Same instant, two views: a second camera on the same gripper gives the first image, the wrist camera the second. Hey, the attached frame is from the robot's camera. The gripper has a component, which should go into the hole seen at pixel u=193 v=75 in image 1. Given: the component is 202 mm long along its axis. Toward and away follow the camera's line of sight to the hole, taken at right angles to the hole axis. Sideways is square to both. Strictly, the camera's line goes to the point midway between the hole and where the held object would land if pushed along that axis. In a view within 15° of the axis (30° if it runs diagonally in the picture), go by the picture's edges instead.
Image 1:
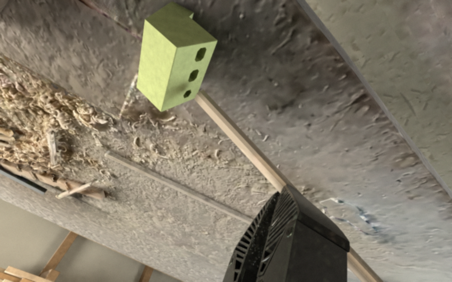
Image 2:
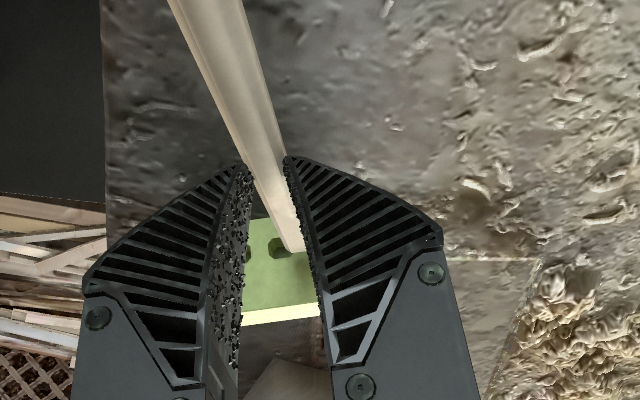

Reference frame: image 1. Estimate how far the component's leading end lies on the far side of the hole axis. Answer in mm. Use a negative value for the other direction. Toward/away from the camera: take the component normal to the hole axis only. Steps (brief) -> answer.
Image 1: leading end at [199, 95], hole at [193, 75]
Image 2: leading end at [297, 242], hole at [281, 247]
Let g be the gap along the axis, d the offset away from image 1's camera, and s the offset downward in image 1
s ≈ 8.2 mm
In image 1 it looks 13.0 mm out along the axis: 0.88 g + 0.48 d - 0.01 s = 13.0
In image 2 it looks 7.1 mm across the axis (right is positive): 0.87 d + 0.5 s = 7.1
Solving: g = 13.0 mm, d = 3.4 mm
=> +3.4
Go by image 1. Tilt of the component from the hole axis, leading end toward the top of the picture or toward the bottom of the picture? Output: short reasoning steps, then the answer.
Leading end at [199, 95]
50 mm back along its center line: [241, 140]
If it were straight, that would be at [244, 137]
The difference has a component of 4.5 px toward the bottom of the picture
At about 1.33 px/mm, that's 4.5 / 1.33 = 3.4 mm
Its back end leans asin(3.4 / 50) = 4° that way, so its leading end points toward the top of the picture
=> Up
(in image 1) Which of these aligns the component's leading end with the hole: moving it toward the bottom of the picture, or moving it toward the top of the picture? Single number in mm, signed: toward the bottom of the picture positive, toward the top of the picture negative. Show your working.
Leading end at [199, 95], hole at [193, 75]
Gap along the axis ≈ 13.1 mm
Pushed straight in, it lands at [188, 85]
Its miss has a component of 10.2 px toward the bottom of the picture
Scale that way ≈ 1.25 px/mm
Offset = 10.2 / 1.25 = 8.2 mm
=> -8.2
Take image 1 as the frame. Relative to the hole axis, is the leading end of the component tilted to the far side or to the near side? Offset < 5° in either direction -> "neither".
neither
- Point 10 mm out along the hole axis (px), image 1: [202, 83]
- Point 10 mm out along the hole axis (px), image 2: [277, 241]
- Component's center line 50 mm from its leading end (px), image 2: [285, 210]
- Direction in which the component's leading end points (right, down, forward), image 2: [0.05, 0.28, 0.96]
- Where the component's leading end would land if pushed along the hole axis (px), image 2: [301, 250]
